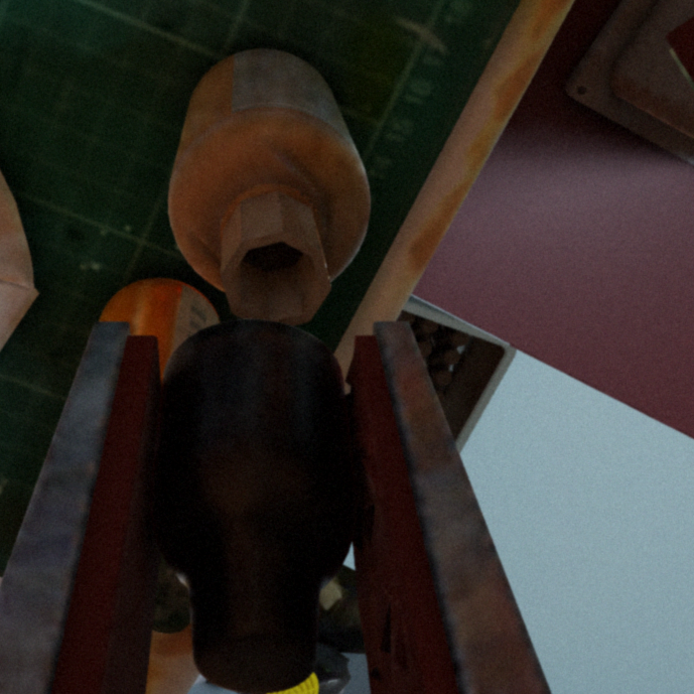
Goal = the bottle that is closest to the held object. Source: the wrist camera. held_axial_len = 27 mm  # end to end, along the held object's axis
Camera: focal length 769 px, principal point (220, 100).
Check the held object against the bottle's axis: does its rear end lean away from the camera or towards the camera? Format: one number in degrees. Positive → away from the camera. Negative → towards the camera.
15
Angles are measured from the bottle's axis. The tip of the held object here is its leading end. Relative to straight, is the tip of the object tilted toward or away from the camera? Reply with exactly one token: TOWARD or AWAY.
TOWARD
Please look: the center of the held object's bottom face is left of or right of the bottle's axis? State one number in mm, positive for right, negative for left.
-3.5
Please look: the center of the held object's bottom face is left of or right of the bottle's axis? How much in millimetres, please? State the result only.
left, 3.5 mm
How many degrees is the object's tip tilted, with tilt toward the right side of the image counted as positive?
2°
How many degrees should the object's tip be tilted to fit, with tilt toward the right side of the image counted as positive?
-2°
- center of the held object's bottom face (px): (252, 380)
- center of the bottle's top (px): (275, 282)
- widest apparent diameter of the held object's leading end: 179 px
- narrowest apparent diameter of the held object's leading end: 121 px
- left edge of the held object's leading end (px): (163, 382)
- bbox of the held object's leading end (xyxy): [164, 316, 343, 438]
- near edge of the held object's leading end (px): (247, 316)
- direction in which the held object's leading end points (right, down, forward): [0.03, -0.50, 0.86]
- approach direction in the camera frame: [0.02, -0.26, 0.96]
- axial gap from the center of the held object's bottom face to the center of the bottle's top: 21.1 mm
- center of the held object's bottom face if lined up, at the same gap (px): (284, 378)
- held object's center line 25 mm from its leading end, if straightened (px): (258, 581)
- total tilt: 15°
